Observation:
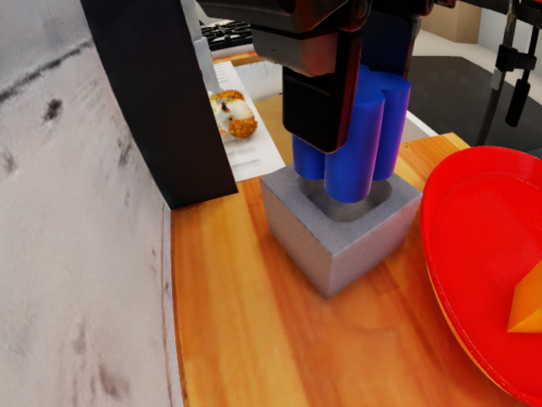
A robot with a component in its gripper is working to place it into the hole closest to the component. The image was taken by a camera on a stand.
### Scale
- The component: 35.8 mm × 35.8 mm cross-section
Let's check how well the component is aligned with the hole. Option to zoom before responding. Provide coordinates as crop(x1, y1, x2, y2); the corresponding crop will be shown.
crop(240, 90, 420, 270)
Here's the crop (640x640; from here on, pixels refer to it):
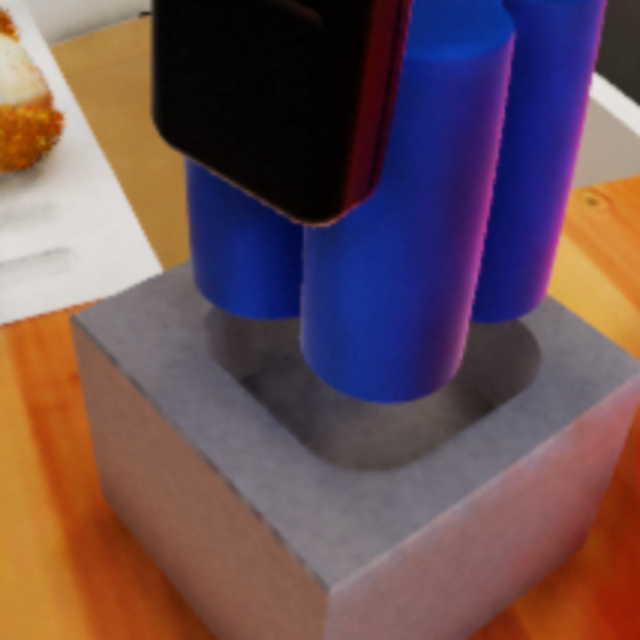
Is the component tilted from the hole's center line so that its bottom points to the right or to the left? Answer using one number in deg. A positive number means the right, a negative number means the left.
-0.8
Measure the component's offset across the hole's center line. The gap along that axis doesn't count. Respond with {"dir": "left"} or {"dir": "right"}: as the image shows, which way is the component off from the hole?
{"dir": "left"}
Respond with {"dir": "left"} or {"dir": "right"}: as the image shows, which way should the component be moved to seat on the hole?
{"dir": "right"}
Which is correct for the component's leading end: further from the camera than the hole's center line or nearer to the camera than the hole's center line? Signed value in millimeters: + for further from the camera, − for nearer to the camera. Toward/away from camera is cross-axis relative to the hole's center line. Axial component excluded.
-1
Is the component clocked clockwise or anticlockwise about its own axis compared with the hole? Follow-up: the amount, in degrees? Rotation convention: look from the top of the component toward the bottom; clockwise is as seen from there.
7.5° anticlockwise
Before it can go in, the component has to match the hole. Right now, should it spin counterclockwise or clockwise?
clockwise
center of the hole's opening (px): (372, 339)
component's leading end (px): (372, 271)
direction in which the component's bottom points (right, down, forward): [0.10, 0.68, 0.72]
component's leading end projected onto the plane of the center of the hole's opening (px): (366, 341)
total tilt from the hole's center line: 1.3°
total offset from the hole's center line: 1 mm
